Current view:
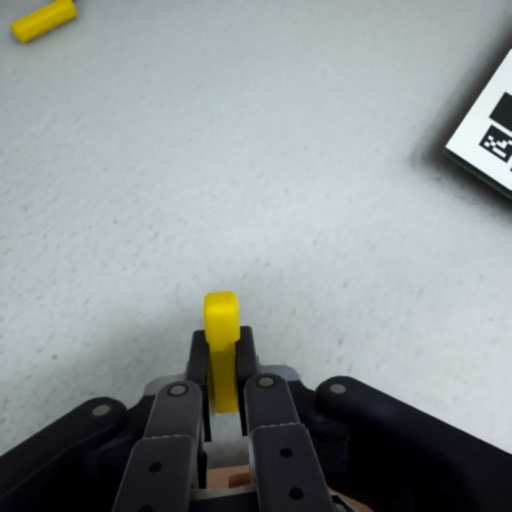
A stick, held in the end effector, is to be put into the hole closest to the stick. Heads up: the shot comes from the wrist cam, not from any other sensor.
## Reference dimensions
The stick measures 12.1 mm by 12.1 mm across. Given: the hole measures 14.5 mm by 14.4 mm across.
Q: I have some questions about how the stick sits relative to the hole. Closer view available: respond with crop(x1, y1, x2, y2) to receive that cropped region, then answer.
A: crop(130, 252, 390, 512)
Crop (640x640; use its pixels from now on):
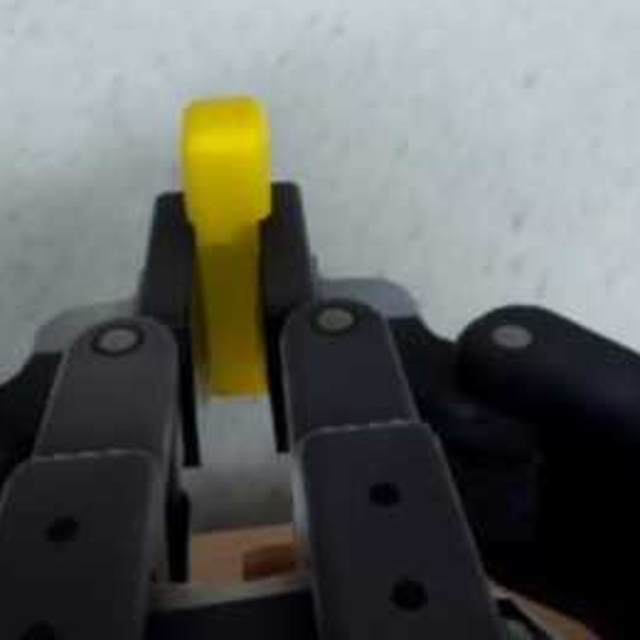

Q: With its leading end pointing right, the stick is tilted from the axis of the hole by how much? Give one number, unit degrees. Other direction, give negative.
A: 0

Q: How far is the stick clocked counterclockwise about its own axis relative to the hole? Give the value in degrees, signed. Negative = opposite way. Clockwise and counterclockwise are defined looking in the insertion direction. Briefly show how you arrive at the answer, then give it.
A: Across its leading end, its midline runs from (208, 376) to (275, 369)
Matched to the hole, that would run from (208, 376) to (275, 369)
So it's rolled about 0°
=> 0

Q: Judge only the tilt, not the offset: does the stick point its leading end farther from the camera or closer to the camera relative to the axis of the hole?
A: farther

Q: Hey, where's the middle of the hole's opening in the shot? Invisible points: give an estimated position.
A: (286, 563)

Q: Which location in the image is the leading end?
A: (242, 372)

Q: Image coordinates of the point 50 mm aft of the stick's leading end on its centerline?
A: (223, 130)

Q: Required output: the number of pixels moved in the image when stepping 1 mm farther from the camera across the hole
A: 2.9

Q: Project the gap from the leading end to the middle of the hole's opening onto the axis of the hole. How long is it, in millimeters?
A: 30.6 mm

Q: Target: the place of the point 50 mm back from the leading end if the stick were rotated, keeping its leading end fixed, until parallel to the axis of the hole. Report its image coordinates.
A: (222, 74)

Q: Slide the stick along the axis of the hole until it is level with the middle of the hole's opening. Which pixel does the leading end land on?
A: (254, 568)

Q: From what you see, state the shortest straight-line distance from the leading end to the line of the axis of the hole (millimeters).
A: 5.1 mm
